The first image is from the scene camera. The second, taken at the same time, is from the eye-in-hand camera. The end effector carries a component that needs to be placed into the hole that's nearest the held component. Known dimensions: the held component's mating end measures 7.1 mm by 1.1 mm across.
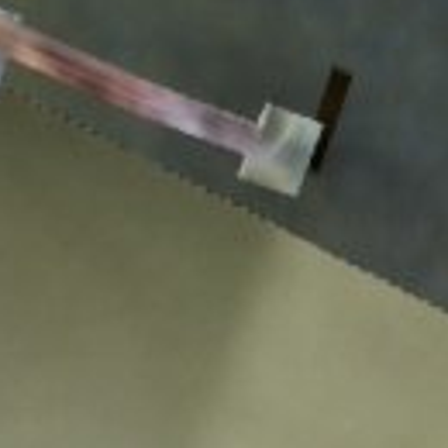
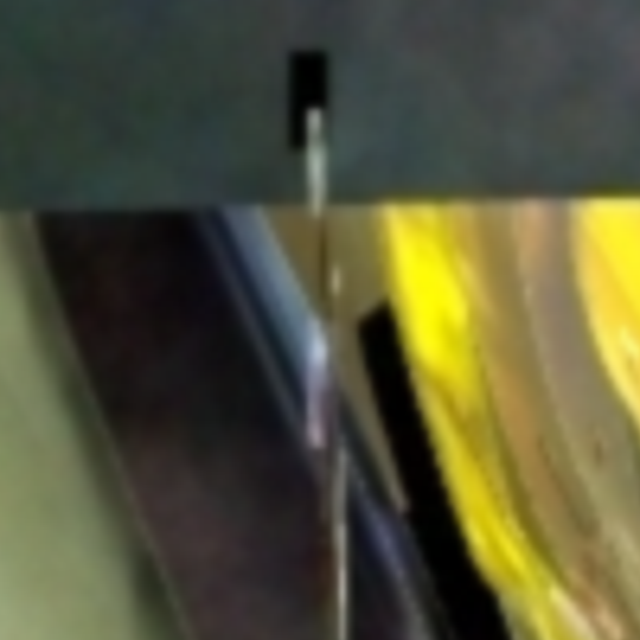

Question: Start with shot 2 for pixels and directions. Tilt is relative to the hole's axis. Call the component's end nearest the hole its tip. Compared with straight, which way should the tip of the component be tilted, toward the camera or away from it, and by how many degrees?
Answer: Toward the camera, 3°
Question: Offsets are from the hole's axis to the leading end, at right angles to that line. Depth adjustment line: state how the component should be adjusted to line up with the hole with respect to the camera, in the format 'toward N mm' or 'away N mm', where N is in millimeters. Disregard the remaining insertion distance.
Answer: toward 4 mm
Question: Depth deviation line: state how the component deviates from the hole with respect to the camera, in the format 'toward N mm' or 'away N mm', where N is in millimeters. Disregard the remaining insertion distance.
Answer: away 4 mm
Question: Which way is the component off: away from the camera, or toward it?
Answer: away
